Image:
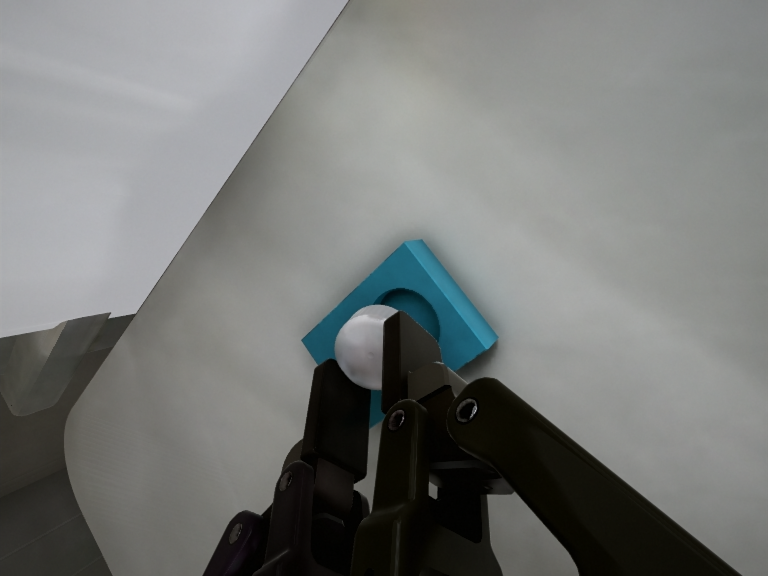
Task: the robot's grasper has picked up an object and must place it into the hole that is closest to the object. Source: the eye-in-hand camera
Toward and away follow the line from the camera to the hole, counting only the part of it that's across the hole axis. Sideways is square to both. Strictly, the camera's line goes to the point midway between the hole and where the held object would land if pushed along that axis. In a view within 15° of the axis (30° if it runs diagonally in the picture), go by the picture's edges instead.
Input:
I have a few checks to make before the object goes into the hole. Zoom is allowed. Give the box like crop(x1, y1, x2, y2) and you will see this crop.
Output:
crop(310, 270, 470, 430)
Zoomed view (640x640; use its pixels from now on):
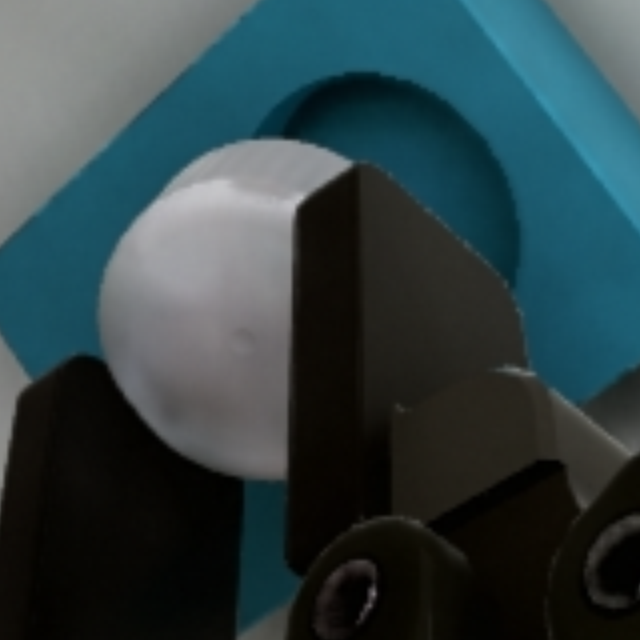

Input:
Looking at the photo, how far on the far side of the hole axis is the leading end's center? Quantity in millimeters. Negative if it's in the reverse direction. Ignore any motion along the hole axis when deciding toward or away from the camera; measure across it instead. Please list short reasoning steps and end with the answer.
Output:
Leading end at x=284, y=283, hole at x=370, y=228
Gap along the axis ≈ 22.8 mm
Pushed straight in, it lands at x=390, y=226
Its miss has a component of 19.1 px nearer to the camera
Scale that way ≈ 8.36 px/mm
Offset = 19.1 / 8.36 = 2.3 mm
So: -2.3

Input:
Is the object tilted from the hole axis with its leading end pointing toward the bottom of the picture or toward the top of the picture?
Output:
up

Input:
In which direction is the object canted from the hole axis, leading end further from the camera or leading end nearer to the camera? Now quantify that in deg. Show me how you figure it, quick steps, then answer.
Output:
Leading end at x=284, y=283
10 mm back along its center line: x=251, y=330
If it were straight, that would be at x=228, y=313
The difference has a component of 10.5 px nearer to the camera
At about 9.53 px/mm, that's 10.5 / 9.53 = 1.1 mm
Its rear end leans asin(1.1 / 10) = 6° that way, so its leading end points further from the camera
So: 6° further
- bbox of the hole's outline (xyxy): [234, 73, 519, 381]
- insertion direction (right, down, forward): [0.48, -0.15, 0.87]
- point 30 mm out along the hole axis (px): x=222, y=307
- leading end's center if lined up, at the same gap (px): x=262, y=286
